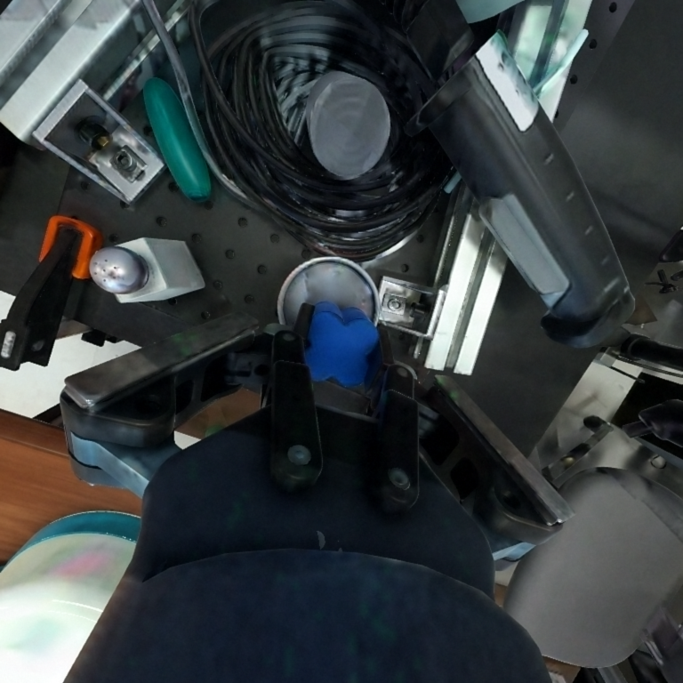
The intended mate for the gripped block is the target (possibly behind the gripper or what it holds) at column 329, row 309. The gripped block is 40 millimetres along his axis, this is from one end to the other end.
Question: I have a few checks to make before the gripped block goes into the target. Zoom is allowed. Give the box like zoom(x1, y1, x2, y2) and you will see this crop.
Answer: zoom(220, 240, 450, 470)
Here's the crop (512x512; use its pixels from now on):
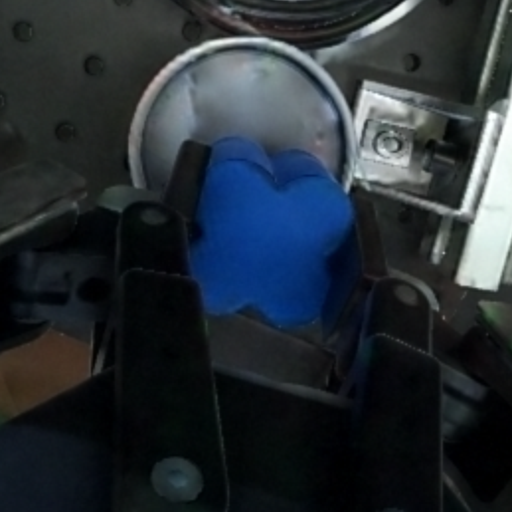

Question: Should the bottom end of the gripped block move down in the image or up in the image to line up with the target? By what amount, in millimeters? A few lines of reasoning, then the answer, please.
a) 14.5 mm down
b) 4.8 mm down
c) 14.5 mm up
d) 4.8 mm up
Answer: Leading end at (257, 206), target at (245, 154)
Gap along the axis ≈ 2.1 mm
Pushed straight in, it lands at (256, 204)
Its miss has a component of 50.6 px down in the image
Scale that way ≈ 3.48 px/mm
Offset = 50.6 / 3.48 = 14.5 mm
=> c

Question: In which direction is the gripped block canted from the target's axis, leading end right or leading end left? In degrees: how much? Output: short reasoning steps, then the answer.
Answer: Leading end at (257, 206)
30 mm back along its center line: (262, 234)
If it were straight, that would be at (269, 232)
The difference has a component of 6.4 px left
At about 4.13 px/mm, that's 6.4 / 4.13 = 1.5 mm
Its back end leans asin(1.5 / 30) = 3° that way, so its leading end points right
=> right, 3 degrees

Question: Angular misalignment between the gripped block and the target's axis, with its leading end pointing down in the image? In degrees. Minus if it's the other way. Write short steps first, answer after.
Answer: Leading end at (257, 206)
30 mm back along its center line: (262, 234)
If it were straight, that would be at (269, 232)
The difference has a component of 1.7 px down in the image
At about 4.03 px/mm, that's 1.7 / 4.03 = 0.4 mm
Its back end leans asin(0.4 / 30) = 1° that way, so its leading end points up in the image
=> -1

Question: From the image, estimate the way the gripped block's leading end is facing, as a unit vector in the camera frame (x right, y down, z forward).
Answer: [-0.06, -0.26, 0.96]

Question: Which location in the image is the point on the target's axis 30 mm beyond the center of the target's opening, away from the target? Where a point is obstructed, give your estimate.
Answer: (254, 171)

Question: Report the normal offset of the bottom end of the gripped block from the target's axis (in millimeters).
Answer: 14.9 mm
